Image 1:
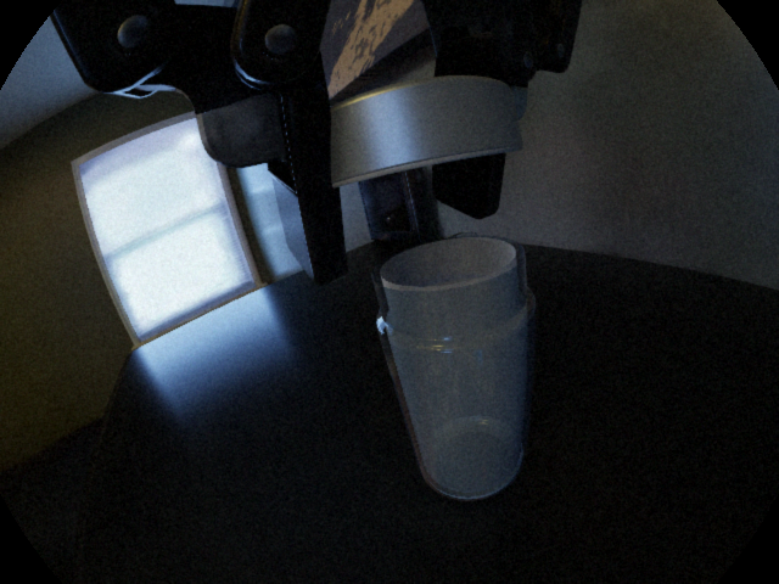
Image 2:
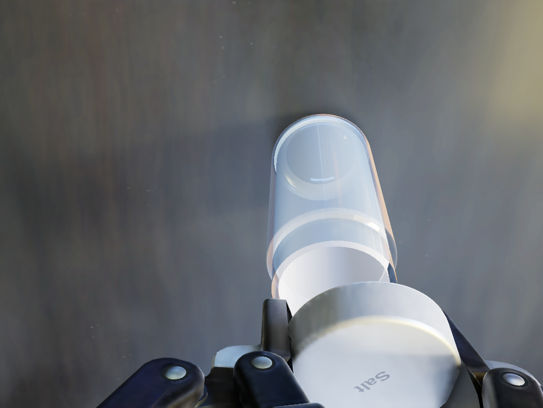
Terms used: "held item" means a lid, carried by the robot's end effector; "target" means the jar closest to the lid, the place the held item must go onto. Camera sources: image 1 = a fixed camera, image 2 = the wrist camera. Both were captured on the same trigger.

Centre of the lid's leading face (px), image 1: (418, 166)
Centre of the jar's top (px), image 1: (453, 297)
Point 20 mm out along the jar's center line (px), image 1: (441, 224)
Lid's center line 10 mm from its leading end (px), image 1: (407, 121)
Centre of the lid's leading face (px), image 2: (365, 340)
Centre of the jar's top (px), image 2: (331, 266)
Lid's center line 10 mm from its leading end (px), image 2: (370, 371)
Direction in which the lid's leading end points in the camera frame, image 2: [0.02, -0.57, 0.82]
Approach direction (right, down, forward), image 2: [0.03, -0.56, 0.83]
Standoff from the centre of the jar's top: 35 mm
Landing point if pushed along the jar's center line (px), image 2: (353, 257)
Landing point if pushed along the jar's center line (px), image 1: (446, 311)
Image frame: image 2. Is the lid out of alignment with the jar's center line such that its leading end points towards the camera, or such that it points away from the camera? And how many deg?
0 degrees
